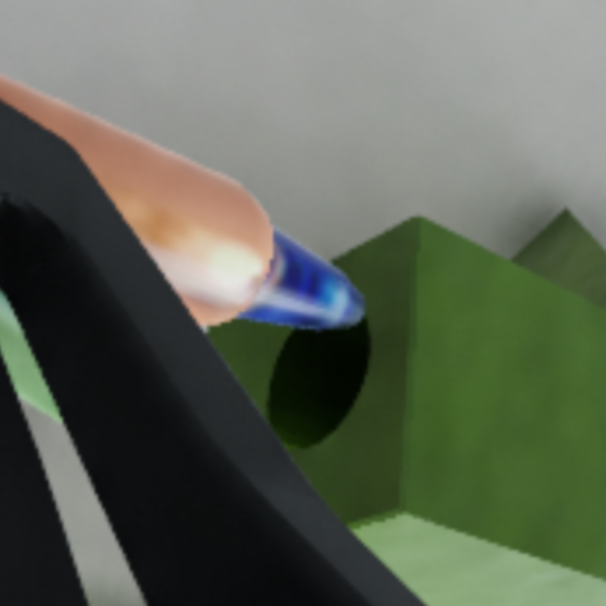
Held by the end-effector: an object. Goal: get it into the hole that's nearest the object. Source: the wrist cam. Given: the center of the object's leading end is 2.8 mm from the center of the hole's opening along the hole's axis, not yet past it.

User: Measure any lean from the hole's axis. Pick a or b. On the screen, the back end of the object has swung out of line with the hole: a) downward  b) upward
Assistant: a
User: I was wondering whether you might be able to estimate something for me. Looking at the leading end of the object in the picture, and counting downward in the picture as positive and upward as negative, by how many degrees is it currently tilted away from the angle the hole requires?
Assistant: -2°
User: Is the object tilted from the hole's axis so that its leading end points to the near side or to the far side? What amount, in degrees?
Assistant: far side, 12°
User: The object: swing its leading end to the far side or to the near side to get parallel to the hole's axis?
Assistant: near side
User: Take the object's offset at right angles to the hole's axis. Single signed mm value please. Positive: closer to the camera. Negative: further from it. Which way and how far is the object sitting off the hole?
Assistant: 5
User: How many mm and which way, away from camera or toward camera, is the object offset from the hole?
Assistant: 5 mm toward the camera.
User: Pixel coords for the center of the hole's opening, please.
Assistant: (317, 372)
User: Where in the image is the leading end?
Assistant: (352, 309)
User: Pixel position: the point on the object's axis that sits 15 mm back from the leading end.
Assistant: (235, 264)
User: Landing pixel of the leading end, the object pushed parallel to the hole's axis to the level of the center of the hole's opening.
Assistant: (374, 319)
